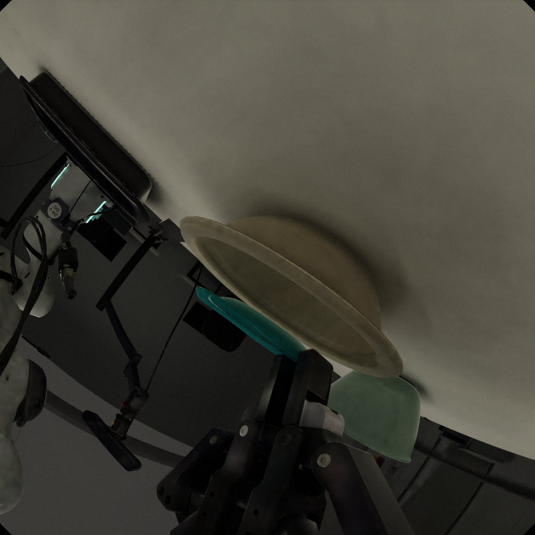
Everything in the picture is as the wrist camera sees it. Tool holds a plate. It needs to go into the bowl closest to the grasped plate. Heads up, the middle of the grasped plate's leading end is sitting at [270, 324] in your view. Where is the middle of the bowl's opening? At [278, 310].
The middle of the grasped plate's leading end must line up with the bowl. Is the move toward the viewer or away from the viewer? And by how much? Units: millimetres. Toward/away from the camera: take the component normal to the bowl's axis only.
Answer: Hard to tell from this view: somewhere between 22.0 mm toward and 5.0 mm toward. I'd look again from closer, or from another side.
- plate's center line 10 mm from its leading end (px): [261, 337]
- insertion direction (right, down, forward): [0.58, -0.77, 0.27]
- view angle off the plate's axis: 85°
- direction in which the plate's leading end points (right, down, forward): [0.58, -0.77, 0.27]
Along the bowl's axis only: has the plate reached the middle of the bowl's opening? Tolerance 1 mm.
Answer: no
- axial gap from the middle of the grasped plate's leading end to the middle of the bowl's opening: 9.3 mm
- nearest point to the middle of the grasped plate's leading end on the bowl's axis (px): [269, 322]
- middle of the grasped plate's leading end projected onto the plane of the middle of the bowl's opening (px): [278, 313]
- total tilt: 0°
